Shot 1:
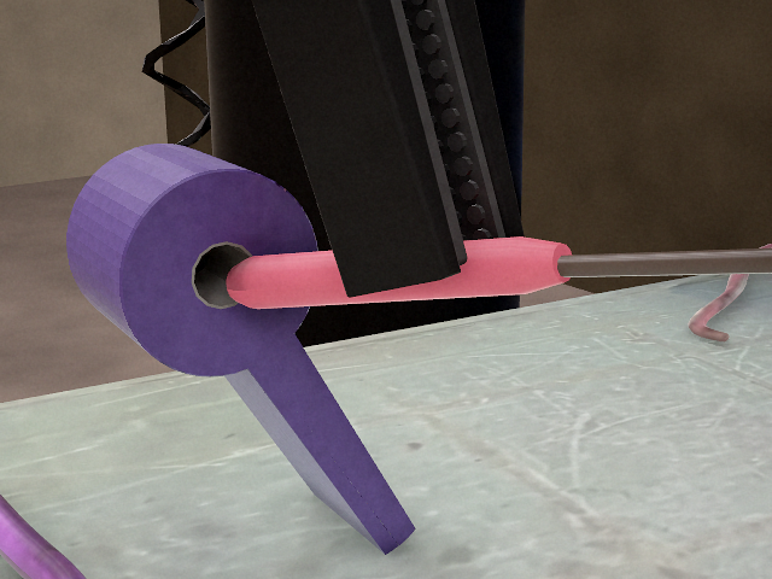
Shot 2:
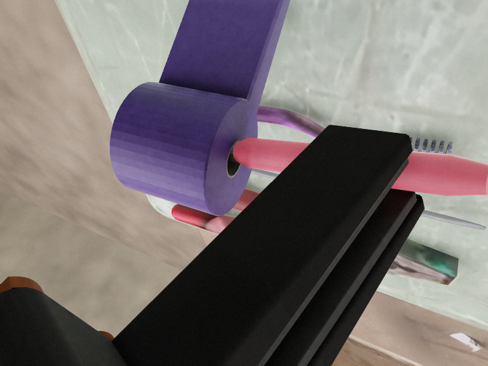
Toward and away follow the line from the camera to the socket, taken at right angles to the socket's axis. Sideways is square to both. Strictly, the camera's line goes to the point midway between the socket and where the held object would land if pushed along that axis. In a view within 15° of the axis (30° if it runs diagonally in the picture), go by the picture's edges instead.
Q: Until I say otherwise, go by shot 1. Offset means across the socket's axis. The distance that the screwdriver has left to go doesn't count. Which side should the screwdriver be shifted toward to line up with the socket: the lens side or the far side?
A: the lens side
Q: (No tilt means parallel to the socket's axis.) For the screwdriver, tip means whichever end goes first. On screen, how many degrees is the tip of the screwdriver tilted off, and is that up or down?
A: 22°, down
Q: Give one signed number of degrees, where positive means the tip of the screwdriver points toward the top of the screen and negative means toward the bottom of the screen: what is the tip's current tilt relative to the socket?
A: -22
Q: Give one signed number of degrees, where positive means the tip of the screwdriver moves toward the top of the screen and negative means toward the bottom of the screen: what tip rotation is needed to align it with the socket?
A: 22
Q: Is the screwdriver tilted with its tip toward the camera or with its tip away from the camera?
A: It's tilted 10° with its tip toward the camera.
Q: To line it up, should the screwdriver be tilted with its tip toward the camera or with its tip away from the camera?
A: Tilt it 10° with its tip away from the camera.
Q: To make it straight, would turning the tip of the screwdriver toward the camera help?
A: No
